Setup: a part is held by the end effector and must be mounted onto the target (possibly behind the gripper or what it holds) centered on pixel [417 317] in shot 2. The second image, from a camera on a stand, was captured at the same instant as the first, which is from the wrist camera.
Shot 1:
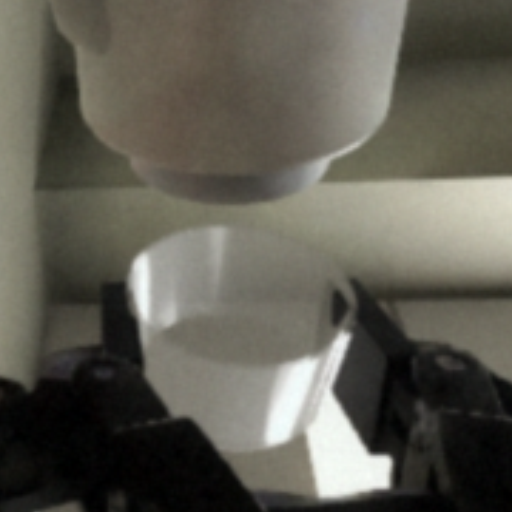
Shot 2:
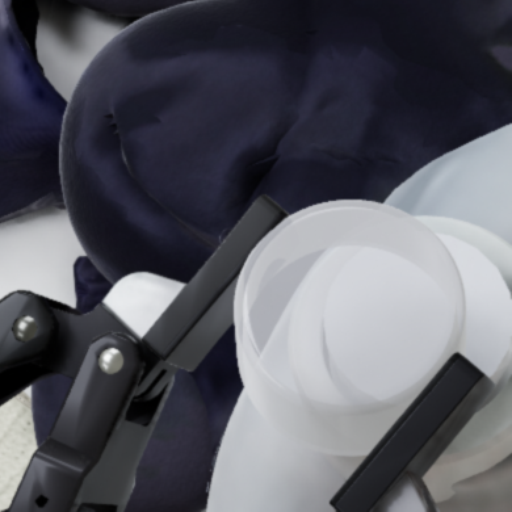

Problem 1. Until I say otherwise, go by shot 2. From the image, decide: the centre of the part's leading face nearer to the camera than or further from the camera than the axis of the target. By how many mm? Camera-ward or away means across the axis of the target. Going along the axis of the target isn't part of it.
Nearer, 11.1 mm

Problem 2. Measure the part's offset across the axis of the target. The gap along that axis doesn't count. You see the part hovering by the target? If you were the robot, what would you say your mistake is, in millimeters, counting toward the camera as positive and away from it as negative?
+11.1 mm

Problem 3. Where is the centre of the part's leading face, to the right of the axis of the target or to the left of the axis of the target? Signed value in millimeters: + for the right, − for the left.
-14.6

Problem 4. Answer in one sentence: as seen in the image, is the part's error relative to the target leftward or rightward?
Its error is leftward.

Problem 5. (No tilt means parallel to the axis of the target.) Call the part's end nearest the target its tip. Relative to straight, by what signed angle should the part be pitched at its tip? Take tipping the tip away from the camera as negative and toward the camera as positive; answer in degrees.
+2°

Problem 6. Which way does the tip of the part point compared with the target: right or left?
Left
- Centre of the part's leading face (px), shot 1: [239, 288]
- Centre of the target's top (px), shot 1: [227, 153]
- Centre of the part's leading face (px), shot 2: [350, 346]
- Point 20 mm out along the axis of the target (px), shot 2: [412, 284]
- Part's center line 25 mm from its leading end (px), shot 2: [348, 305]
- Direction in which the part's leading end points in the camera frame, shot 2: [0.14, 0.36, 0.92]
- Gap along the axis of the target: 20.6 mm
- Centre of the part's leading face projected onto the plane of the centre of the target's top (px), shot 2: [358, 378]
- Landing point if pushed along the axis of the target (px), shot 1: [245, 200]
